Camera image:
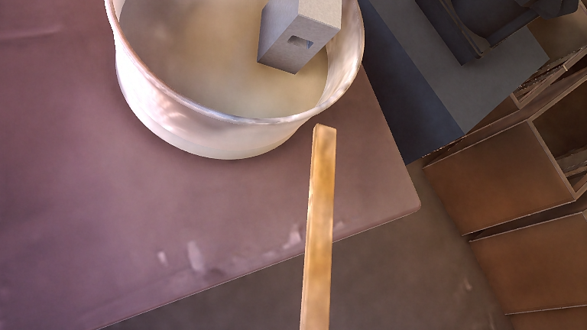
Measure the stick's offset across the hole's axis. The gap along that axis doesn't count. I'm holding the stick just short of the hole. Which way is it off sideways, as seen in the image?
Right.

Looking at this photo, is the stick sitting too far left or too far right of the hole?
It's sitting too far right.

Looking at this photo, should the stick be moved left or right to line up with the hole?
It should be moved left.

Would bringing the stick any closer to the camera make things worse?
Yes

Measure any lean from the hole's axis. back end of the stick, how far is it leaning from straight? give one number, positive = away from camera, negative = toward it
-13°

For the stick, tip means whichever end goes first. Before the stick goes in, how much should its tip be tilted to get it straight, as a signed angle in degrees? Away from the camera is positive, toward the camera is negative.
-13°
